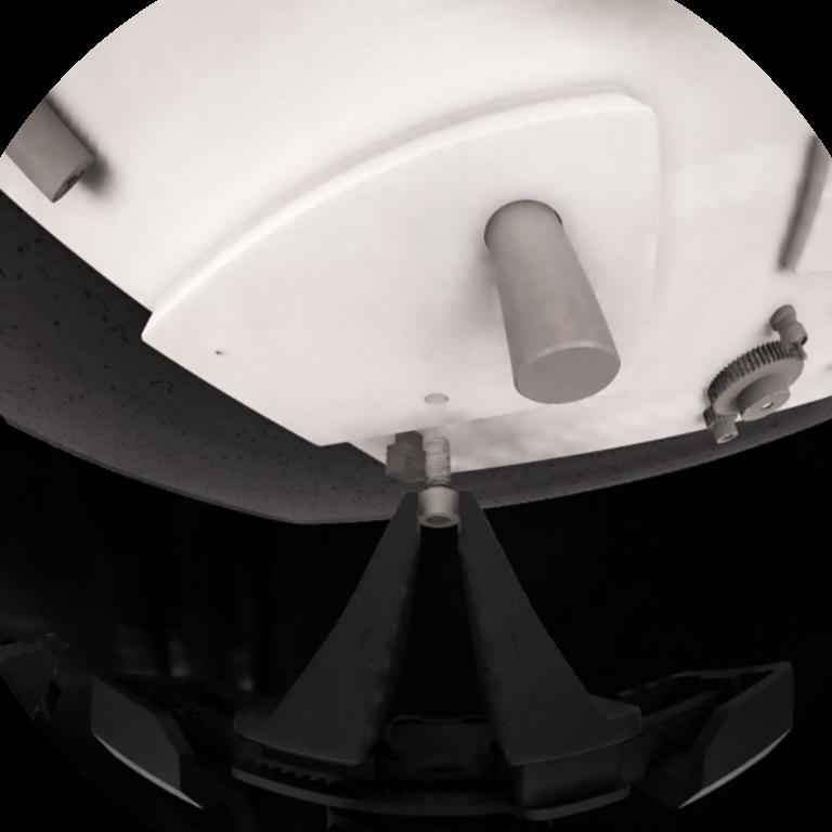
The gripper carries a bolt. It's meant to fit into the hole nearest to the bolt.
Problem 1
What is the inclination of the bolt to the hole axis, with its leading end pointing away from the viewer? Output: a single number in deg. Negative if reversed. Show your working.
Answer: If it were straight, the bolt would be seen about 68° from end-on
It's seen about 55° from end-on
Its rear end leans 68 - 55 = 13° toward the viewer, so its leading end points away from the viewer
So: +13
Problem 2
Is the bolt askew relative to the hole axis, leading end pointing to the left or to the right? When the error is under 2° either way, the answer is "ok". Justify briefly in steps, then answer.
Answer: Leading end at [437, 442]
20 mm back along its center line: [438, 495]
If it were straight, that would be at [438, 500]
The difference has a component of 0.5 px to the right
At about 3.19 px/mm, that's 0.5 / 3.19 = 0.2 mm
Its rear end leans asin(0.2 / 20) = 1° that way, so its leading end points to the left
So: ok
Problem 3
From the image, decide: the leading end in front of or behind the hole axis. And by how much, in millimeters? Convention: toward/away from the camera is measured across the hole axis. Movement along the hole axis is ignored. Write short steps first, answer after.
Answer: Leading end at [437, 442], hole at [436, 399]
Gap along the axis ≈ 18.0 mm
Pushed straight in, it lands at [437, 396]
Its miss has a component of 3.0 px toward the viewer
Scale that way ≈ 1.33 px/mm
Offset = 3.0 / 1.33 = 2.3 mm
So: in front, 2.3 mm
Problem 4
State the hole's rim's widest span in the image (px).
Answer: 24 px
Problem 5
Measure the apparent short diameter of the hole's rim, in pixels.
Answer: 12 px
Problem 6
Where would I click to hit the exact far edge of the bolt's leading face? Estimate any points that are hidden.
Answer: [437, 449]
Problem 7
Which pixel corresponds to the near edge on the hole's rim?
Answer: [436, 393]
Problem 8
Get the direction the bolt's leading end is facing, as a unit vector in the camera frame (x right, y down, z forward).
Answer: [0.02, -0.77, 0.64]
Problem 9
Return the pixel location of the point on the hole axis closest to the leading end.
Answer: [437, 445]
